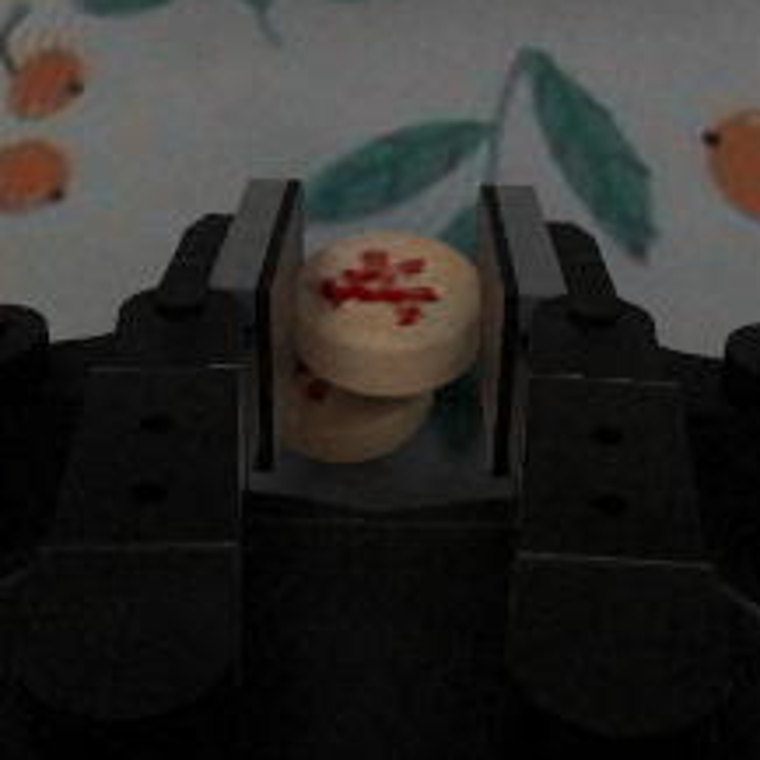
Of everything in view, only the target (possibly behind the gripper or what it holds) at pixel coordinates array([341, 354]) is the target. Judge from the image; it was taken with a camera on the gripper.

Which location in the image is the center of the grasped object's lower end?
(387, 339)
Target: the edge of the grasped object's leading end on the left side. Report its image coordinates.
(293, 346)
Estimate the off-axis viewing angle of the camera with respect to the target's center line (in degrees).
35
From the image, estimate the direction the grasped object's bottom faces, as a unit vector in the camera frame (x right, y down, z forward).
[0.01, 0.83, 0.56]
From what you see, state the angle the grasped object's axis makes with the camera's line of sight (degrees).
51
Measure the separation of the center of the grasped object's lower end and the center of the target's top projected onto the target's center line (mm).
6.5
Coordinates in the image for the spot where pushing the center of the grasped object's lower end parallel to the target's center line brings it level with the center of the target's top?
(392, 367)
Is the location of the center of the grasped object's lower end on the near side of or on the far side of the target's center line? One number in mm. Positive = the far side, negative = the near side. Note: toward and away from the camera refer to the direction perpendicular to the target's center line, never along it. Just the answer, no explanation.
-3.5
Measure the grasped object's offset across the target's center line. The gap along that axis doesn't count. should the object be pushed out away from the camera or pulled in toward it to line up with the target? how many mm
pushed out away from the camera, 3.5 mm
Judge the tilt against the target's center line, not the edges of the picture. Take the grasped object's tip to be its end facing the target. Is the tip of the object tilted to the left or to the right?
The tip is tilted to the left.
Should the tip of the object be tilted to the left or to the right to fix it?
The tip should be tilted to the right.
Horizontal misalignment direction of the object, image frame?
right
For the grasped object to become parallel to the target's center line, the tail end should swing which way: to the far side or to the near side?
near side
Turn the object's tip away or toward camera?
away
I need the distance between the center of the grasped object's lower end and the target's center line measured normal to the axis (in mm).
7.3
